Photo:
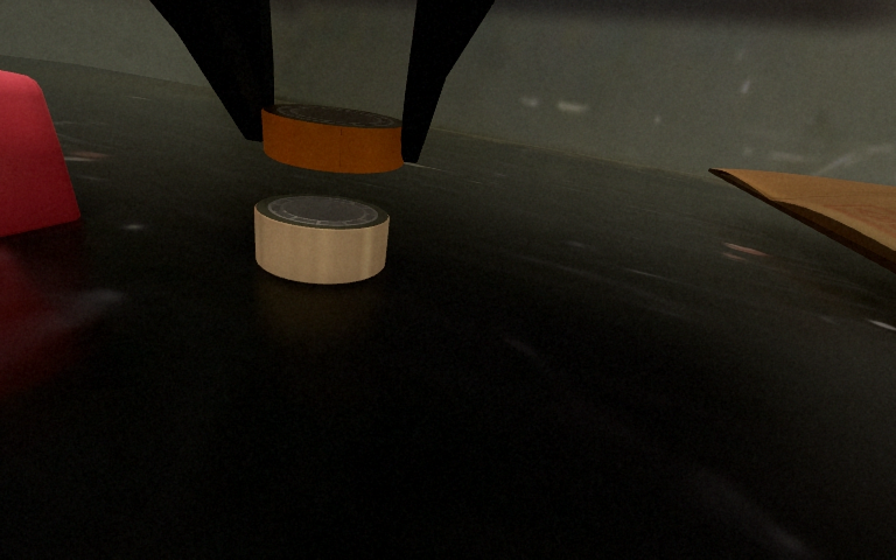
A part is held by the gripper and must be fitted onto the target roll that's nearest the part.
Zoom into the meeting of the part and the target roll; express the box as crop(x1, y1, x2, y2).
crop(230, 40, 490, 300)
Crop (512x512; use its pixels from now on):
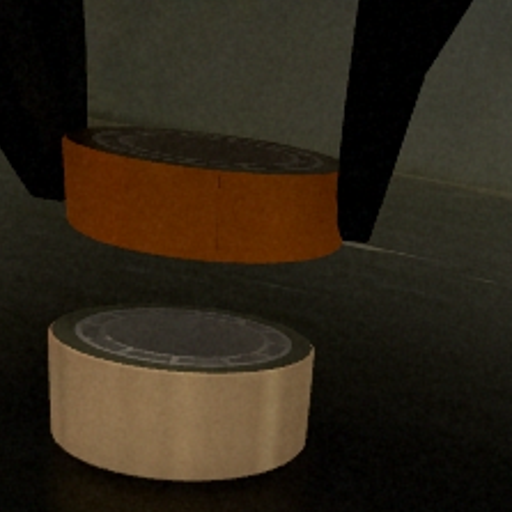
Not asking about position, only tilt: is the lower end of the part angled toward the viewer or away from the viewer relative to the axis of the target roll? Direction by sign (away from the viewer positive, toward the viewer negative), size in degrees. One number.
4
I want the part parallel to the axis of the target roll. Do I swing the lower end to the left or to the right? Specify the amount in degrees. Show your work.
Lower end at [210, 228]
10 mm back along its center line: [211, 163]
If it were straight, that would be at [213, 163]
The difference has a component of 1.9 px to the left
At about 6.65 px/mm, that's 1.9 / 6.65 = 0.3 mm
Its top leans asin(0.3 / 10) = 2° that way, so its lower end points to the right
=> Left, 2°
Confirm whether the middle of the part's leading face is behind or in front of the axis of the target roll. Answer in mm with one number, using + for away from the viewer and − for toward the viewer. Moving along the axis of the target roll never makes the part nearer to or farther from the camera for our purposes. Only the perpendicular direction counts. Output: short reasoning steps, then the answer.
Lower end at [210, 228], target roll at [187, 334]
Gap along the axis ≈ 17.1 mm
Pushed straight on, it lands at [205, 332]
Its miss has a component of 4.1 px away from the viewer
Scale that way ≈ 1.57 px/mm
Offset = 4.1 / 1.57 = 2.6 mm
=> 2.6
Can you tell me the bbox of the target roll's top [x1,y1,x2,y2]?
[49, 303, 314, 374]
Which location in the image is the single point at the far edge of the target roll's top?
[189, 304]
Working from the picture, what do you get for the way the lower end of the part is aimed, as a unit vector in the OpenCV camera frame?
[-0.14, 0.88, 0.45]
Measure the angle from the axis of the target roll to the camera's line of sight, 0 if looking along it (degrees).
75°
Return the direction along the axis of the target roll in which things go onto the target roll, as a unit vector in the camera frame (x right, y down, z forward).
[-0.15, 0.91, 0.39]
